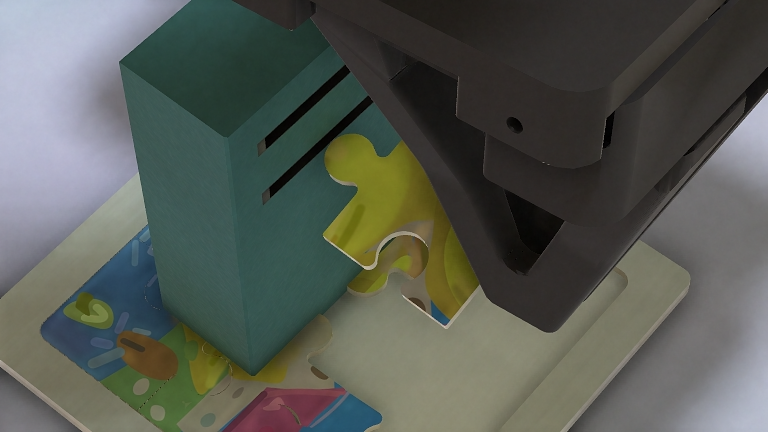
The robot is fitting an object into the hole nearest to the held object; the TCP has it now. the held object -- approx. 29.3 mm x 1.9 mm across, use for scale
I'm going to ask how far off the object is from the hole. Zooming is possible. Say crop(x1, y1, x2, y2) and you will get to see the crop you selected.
crop(190, 0, 480, 290)
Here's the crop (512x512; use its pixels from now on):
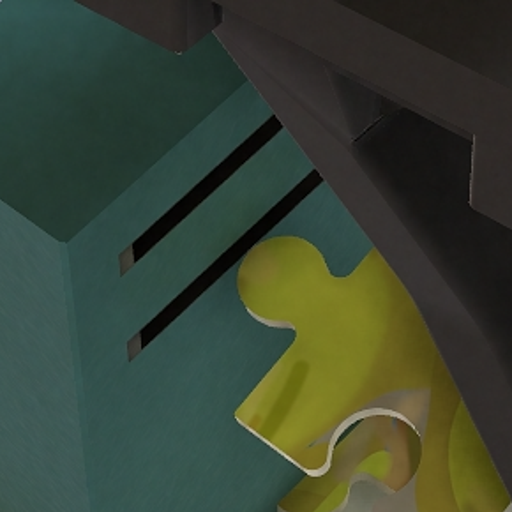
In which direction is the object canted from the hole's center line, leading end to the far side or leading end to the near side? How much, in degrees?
0 degrees
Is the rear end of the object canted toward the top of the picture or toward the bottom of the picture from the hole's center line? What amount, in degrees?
1 degree down
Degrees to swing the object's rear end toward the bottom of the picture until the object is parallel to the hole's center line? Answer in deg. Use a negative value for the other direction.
-1
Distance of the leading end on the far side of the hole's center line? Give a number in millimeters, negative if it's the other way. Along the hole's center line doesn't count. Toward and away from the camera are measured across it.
+0.6
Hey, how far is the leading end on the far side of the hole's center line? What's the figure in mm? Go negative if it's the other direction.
+0.6
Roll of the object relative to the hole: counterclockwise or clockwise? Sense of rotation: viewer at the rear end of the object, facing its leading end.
Counterclockwise
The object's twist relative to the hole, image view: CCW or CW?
CCW
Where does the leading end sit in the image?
(249, 257)
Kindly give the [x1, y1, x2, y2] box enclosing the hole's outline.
[139, 150, 335, 349]
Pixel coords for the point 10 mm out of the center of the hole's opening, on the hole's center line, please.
(311, 299)
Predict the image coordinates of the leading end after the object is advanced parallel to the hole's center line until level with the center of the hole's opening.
(240, 250)
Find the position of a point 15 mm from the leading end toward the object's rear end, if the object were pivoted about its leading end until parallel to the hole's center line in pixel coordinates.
(358, 333)
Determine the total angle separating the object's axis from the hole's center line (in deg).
1
